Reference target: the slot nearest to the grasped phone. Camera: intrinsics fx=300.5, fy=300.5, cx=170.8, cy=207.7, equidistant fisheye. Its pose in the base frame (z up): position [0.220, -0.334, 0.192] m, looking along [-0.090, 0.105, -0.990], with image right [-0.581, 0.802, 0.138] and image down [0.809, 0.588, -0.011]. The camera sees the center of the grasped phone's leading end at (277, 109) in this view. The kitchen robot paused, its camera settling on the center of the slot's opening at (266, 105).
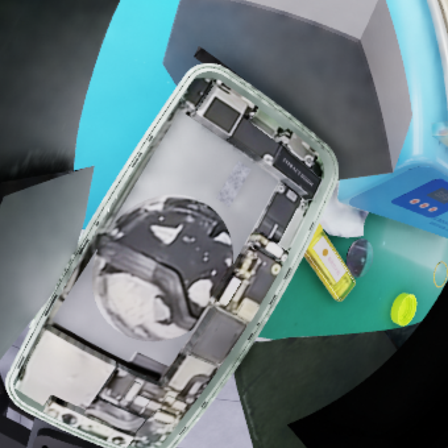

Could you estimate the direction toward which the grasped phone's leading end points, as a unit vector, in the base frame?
[-1.00, -0.07, -0.02]
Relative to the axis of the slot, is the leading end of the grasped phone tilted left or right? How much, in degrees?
Left, 4°
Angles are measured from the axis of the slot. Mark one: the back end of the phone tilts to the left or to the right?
right
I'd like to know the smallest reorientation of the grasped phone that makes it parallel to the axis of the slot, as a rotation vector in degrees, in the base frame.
[0, 1, -4]
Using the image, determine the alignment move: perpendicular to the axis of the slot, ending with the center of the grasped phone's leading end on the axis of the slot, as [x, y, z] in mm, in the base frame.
[0.0, -2.8, -9.2]
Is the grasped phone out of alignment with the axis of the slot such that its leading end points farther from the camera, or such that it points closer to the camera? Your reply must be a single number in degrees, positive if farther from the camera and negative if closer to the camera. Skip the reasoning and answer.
0
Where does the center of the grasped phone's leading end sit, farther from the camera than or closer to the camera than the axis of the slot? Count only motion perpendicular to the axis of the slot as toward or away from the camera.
Closer
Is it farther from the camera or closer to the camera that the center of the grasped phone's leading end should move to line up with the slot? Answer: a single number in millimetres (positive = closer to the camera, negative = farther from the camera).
-8.5
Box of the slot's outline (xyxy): [193, 45, 334, 162]
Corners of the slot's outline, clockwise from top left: (198, 45), (334, 159), (321, 162), (193, 56)
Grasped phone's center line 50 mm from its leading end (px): (215, 223)
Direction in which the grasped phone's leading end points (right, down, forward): [0.52, -0.85, 0.10]
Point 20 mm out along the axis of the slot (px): (242, 141)
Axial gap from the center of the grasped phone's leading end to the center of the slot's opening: 3.9 mm
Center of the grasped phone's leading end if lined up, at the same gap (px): (262, 112)
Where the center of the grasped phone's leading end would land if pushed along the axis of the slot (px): (282, 103)
